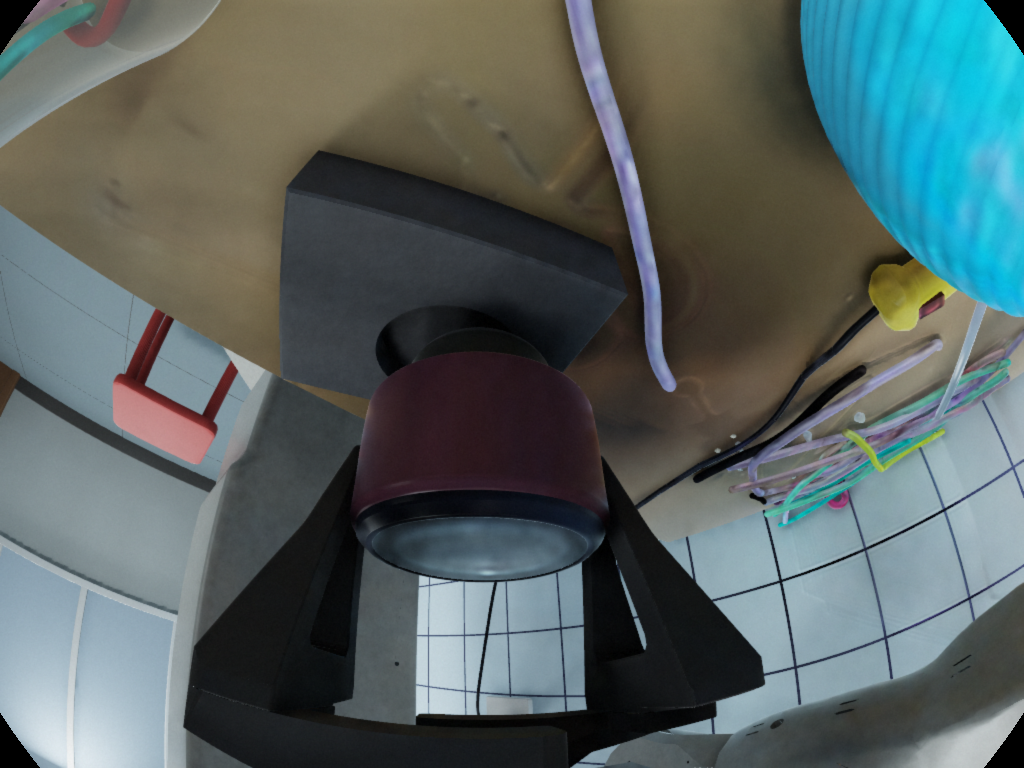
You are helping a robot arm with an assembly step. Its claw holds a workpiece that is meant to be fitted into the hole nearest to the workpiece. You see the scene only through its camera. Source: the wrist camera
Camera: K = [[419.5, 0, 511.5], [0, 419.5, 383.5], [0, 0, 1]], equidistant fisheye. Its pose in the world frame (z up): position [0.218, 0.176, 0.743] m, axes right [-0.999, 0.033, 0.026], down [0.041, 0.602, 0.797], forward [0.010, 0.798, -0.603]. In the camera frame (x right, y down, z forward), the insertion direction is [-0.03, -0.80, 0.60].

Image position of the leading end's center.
[480, 374]

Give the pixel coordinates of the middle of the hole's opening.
[448, 359]

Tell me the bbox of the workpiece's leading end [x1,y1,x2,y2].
[414, 325, 546, 413]

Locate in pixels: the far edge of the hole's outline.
[448, 401]

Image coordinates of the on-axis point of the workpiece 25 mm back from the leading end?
[479, 433]

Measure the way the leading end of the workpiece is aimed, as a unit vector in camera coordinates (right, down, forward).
[-0.04, -0.75, 0.66]

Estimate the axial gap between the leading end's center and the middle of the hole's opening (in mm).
1.8

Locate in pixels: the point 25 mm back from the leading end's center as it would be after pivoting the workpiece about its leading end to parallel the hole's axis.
[479, 436]

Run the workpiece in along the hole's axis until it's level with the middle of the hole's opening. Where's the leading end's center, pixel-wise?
[480, 370]

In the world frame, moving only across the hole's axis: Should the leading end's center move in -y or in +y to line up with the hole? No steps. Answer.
-y

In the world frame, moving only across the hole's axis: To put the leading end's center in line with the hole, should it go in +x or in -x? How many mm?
10.4 mm +x

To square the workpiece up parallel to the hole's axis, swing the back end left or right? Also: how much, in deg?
0 degrees

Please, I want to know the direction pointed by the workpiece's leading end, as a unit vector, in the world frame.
[0.01, 0.07, -1.00]

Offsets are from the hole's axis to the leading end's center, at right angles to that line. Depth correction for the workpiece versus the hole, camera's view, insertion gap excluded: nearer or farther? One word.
nearer

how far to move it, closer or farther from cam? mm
closer, 4.9 mm

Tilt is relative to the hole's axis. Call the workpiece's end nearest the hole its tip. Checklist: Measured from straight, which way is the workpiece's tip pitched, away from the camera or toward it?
The tip is pitched 4° away from the camera.

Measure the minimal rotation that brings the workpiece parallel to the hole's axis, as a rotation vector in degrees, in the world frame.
[-4, 1, 0]

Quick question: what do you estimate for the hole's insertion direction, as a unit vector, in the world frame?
[0.00, 0.00, -1.00]
